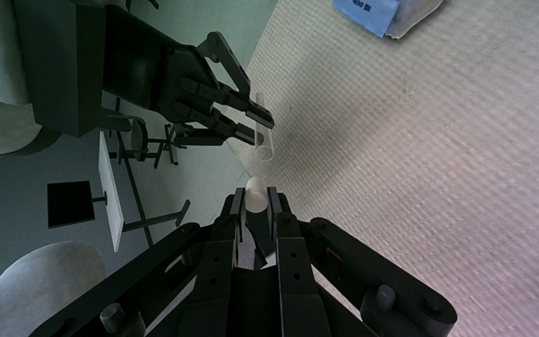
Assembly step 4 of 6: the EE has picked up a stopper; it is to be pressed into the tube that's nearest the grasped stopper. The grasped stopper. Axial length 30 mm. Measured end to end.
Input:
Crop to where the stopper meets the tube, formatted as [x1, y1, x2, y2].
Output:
[200, 130, 300, 230]
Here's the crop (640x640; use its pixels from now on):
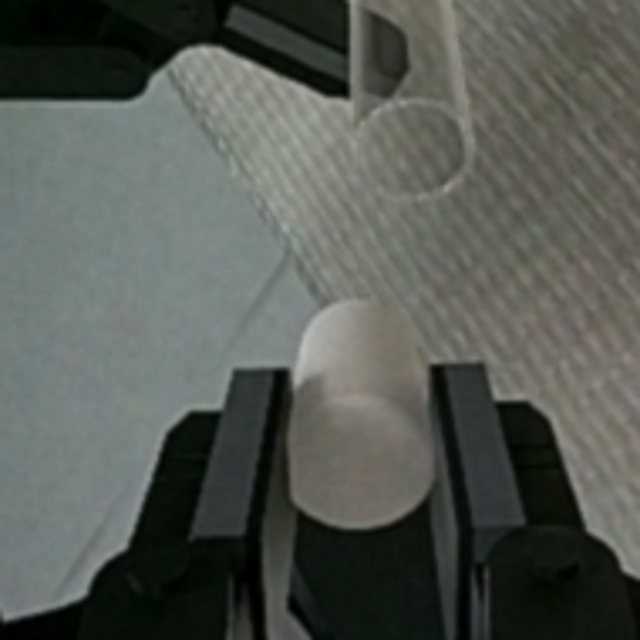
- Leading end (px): (358, 346)
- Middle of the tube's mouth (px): (413, 153)
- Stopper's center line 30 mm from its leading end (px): (358, 468)
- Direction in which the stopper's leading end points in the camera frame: [-0.07, -0.41, 0.91]
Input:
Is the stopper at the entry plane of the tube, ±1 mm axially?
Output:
No
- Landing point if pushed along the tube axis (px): (357, 205)
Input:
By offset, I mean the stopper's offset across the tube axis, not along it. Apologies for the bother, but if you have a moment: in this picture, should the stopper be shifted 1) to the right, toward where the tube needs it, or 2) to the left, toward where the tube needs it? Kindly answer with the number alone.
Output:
1
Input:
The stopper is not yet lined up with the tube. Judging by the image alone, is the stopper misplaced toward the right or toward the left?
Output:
Toward the left
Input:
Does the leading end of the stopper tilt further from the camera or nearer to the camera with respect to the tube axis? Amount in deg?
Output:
Further, 14°
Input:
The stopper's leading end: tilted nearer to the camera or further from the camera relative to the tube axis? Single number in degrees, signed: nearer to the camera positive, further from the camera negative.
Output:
-14
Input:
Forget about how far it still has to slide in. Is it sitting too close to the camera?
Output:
No
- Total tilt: 14°
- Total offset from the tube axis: 14 mm
